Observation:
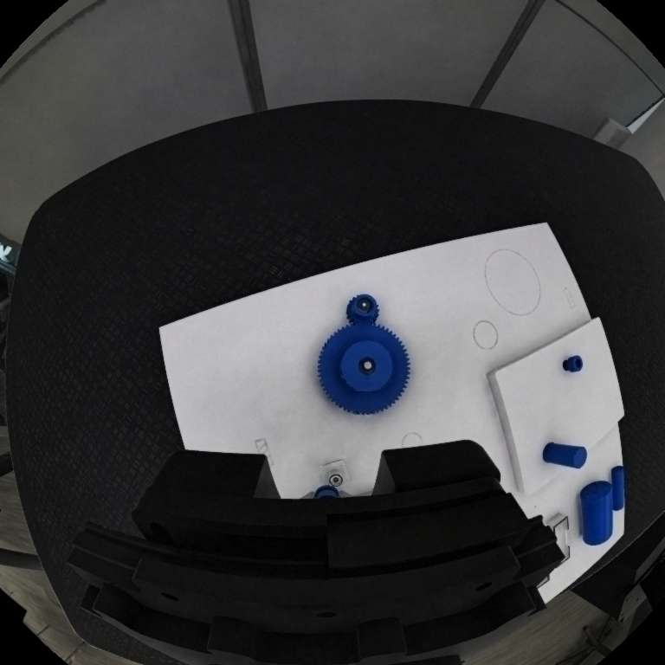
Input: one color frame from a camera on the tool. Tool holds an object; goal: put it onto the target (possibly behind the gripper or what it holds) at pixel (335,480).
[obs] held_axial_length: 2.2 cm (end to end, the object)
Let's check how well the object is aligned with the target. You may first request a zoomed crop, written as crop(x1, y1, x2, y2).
crop(280, 440, 380, 540)
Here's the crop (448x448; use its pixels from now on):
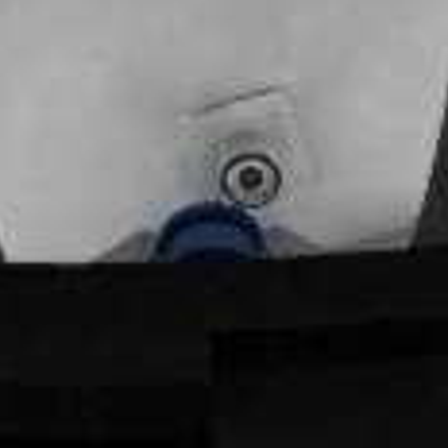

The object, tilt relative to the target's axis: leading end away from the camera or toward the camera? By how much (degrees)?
Unclear from this view: somewhere between 31° toward and 1° away. I'd look again from closer, or from another side.

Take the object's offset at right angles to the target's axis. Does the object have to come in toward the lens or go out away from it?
in

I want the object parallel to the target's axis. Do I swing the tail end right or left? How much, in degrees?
Unclear from this view: probably between 28° left and 5° right. I'd look again from closer, or from another side.
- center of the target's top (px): [251, 181]
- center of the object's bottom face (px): [211, 251]
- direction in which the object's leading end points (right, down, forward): [-0.04, 0.17, 0.98]
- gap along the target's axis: 19 mm
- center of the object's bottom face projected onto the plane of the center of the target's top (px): [211, 209]
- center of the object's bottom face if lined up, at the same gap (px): [255, 220]
